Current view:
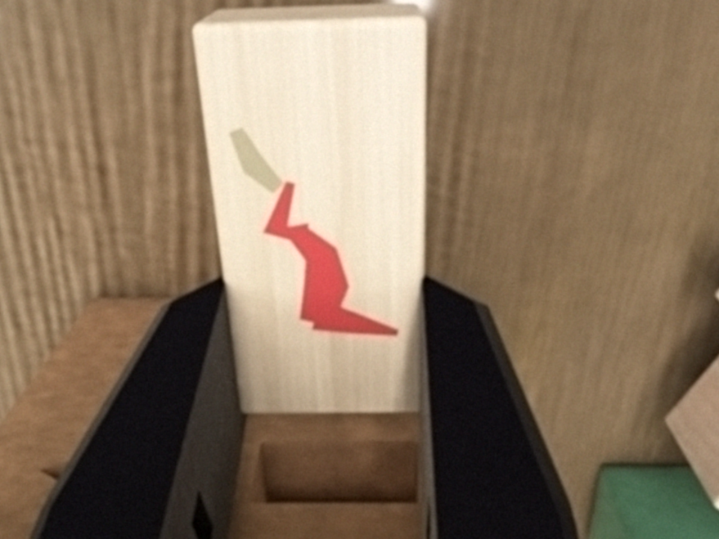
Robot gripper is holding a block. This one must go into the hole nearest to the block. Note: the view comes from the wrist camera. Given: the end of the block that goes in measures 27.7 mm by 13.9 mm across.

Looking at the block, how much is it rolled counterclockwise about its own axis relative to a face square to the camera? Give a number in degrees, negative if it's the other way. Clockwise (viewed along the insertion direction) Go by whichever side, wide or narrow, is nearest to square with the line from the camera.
-5
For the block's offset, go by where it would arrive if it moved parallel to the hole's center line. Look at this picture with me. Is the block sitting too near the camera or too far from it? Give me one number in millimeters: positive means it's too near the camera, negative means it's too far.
+1.9 mm
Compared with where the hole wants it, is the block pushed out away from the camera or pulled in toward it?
Pulled in
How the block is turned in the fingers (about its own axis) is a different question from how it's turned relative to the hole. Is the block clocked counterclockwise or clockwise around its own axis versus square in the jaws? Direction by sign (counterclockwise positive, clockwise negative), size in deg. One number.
1
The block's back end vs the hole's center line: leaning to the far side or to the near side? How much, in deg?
Near side, 1 deg
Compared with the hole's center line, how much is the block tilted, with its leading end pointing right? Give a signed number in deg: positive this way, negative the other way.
1
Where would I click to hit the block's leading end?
[333, 386]
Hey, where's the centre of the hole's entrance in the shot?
[337, 470]
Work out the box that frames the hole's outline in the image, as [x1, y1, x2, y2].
[248, 440, 424, 503]
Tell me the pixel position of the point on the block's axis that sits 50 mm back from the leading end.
[315, 72]
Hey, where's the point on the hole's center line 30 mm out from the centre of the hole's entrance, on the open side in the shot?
[331, 320]
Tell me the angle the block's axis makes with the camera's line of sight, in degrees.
53 deg
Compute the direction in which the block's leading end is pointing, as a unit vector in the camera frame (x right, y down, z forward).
[0.04, 0.91, 0.41]
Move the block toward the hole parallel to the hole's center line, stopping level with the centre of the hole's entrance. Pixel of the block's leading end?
[337, 478]
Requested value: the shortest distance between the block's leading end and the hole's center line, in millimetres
1.9 mm
